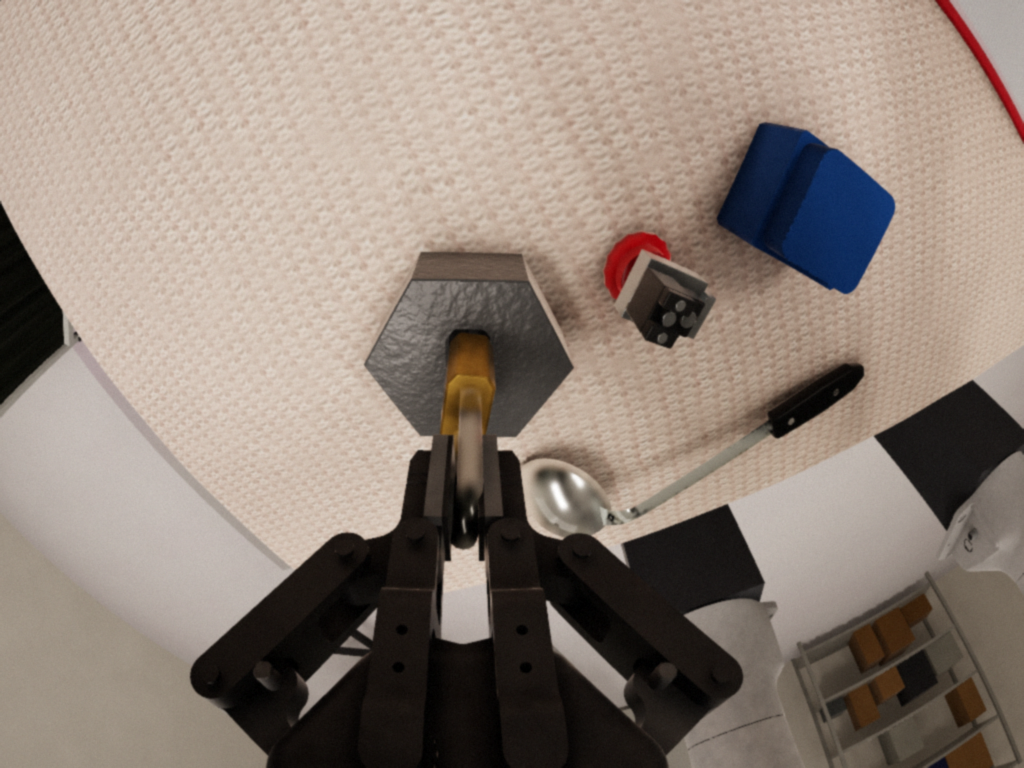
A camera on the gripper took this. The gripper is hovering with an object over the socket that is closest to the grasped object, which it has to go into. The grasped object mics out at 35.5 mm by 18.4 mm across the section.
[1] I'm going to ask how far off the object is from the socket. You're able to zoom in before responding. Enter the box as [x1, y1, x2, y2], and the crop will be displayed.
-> [330, 250, 630, 550]
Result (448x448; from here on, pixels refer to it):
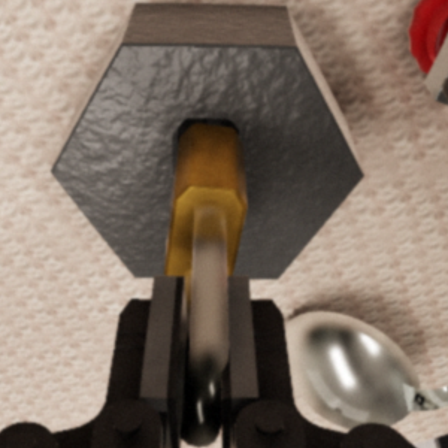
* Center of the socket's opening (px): (207, 174)
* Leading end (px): (205, 176)
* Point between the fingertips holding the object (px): (201, 326)
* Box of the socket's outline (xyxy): [172, 118, 242, 225]
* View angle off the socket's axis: 32 degrees
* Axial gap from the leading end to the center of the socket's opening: 4 mm
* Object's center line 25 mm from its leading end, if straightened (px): (203, 227)

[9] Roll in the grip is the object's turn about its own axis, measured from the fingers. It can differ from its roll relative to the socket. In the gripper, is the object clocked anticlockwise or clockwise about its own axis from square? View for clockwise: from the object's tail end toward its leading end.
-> Clockwise

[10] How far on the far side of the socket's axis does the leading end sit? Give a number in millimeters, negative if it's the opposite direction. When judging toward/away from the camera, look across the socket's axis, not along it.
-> -2

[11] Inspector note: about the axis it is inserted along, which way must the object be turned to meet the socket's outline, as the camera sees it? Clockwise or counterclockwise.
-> counterclockwise

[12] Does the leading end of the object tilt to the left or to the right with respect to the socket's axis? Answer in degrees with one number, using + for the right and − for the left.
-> 0

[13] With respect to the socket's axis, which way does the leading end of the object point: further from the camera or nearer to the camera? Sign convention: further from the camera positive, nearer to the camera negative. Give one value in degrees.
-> -1
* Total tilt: 1 degree
